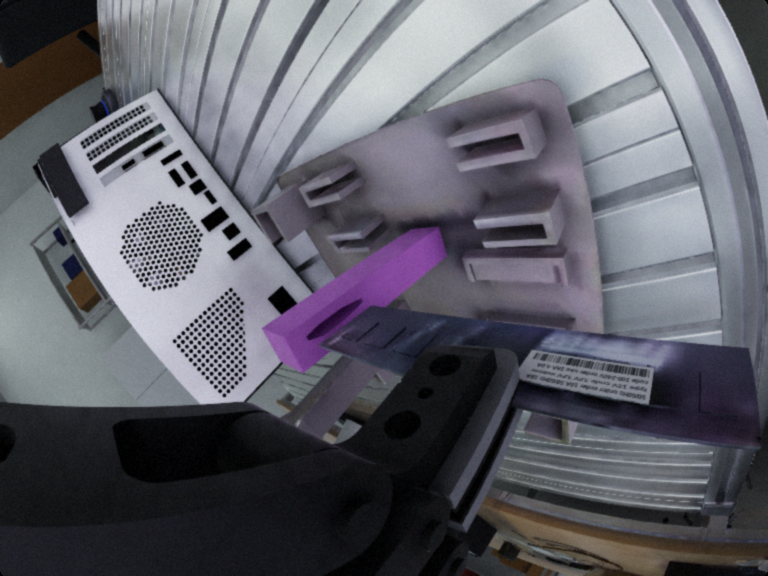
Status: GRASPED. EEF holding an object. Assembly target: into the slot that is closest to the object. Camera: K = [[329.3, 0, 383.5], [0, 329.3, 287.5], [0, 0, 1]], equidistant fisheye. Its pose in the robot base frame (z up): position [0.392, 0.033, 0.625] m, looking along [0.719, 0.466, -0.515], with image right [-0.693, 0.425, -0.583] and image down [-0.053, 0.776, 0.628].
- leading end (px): (346, 325)
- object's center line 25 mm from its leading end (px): (391, 335)
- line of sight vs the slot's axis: 37°
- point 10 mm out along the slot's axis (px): (351, 321)
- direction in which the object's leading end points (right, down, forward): [-0.69, -0.06, 0.72]
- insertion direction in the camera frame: [-0.69, -0.05, 0.72]
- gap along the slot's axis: 7.7 mm
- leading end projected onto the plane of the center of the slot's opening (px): (335, 322)
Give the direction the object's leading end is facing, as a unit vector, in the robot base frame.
[1.00, 0.00, -0.01]
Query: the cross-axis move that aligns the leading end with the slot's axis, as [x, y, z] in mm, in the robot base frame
[0.0, -1.0, -1.4]
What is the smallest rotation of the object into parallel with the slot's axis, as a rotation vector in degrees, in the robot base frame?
[0, 0, 0]
